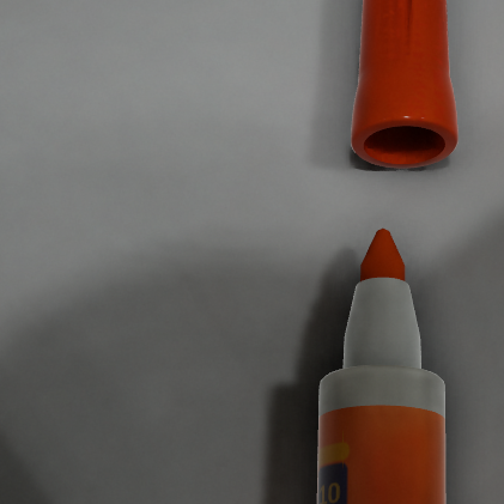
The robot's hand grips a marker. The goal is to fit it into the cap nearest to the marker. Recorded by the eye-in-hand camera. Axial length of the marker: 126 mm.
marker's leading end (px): (383, 228)
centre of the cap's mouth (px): (404, 145)
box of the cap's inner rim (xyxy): [363, 126, 445, 163]
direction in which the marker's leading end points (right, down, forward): [0.02, -0.98, 0.22]
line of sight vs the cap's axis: 64°
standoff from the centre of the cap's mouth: 11.9 mm
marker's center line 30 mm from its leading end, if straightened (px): (381, 446)
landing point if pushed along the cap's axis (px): (383, 145)
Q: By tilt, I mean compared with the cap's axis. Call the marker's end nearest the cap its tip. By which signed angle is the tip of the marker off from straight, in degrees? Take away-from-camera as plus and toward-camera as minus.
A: +3°
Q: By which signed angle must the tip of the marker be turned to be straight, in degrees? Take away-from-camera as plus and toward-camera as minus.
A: -3°
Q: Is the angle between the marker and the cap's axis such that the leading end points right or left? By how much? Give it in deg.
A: 0°
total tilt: 3°
